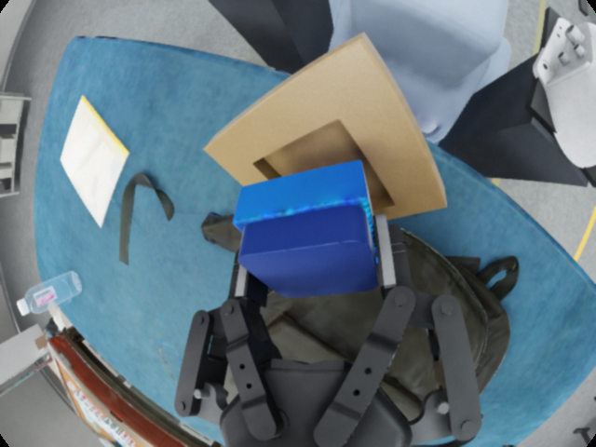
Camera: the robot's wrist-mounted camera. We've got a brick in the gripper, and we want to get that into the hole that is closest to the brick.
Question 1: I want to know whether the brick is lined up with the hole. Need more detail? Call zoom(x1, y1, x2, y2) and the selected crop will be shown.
zoom(180, 30, 460, 310)
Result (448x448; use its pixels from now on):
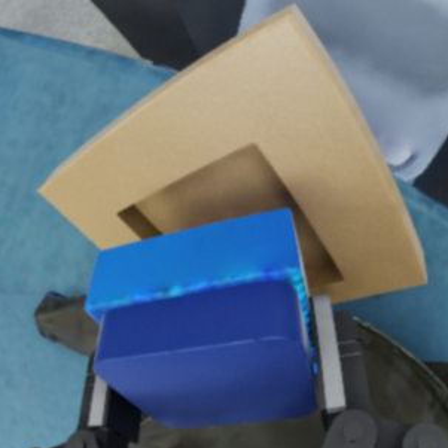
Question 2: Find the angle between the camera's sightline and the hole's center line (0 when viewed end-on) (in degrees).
46°
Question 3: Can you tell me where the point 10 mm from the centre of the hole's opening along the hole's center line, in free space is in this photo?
(223, 262)
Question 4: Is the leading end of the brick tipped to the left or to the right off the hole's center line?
left
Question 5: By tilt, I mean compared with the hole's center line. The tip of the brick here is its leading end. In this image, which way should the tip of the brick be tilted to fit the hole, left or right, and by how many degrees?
Right, 14 degrees
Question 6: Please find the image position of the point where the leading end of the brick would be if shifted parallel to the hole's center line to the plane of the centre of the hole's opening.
(231, 245)
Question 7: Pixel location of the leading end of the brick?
(217, 288)
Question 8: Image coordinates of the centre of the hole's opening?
(229, 244)
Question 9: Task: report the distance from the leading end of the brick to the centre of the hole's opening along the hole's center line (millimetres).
22.4 mm
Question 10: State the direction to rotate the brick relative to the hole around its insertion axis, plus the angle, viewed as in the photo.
counterclockwise, 19°
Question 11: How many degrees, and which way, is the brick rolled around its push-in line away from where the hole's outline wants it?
19° clockwise.
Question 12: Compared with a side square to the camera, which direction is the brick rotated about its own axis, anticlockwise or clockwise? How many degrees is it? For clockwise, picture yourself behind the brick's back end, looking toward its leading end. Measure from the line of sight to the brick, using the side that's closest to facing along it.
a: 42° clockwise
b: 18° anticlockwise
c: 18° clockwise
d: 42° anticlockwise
b
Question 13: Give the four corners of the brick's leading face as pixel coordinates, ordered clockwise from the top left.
(96, 250), (289, 205), (314, 320), (170, 342)
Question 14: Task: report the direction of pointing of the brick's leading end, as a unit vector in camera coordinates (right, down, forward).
[0.05, -0.83, 0.56]
